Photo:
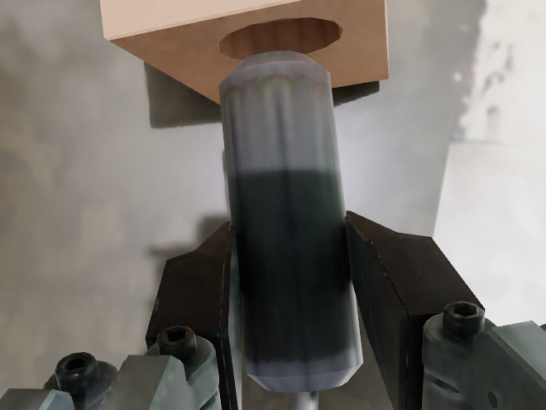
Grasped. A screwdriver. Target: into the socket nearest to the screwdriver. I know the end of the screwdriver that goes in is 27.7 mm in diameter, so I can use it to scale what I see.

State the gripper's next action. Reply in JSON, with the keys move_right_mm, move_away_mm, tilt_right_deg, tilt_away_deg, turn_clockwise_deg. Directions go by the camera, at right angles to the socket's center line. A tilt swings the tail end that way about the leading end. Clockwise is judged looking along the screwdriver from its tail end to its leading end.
{"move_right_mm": 2.4, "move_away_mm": 5.1, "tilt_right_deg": 1, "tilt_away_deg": 7, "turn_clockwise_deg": 0}
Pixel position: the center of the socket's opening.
(279, 41)
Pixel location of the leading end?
(272, 66)
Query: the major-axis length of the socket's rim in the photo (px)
126 px
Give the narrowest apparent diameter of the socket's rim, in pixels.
39 px
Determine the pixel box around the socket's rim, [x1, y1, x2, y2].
[218, 17, 343, 60]
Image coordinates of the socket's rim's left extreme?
(217, 49)
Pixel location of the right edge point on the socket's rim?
(343, 32)
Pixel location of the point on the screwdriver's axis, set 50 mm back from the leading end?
(290, 269)
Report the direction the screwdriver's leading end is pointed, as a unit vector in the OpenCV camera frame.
[-0.08, -0.99, 0.08]
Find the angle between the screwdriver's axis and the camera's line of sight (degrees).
68°
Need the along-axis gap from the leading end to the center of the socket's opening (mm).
7.5 mm
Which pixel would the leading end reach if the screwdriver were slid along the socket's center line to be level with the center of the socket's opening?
(269, 36)
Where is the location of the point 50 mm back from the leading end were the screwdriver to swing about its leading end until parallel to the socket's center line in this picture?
(293, 268)
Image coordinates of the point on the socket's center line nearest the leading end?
(282, 70)
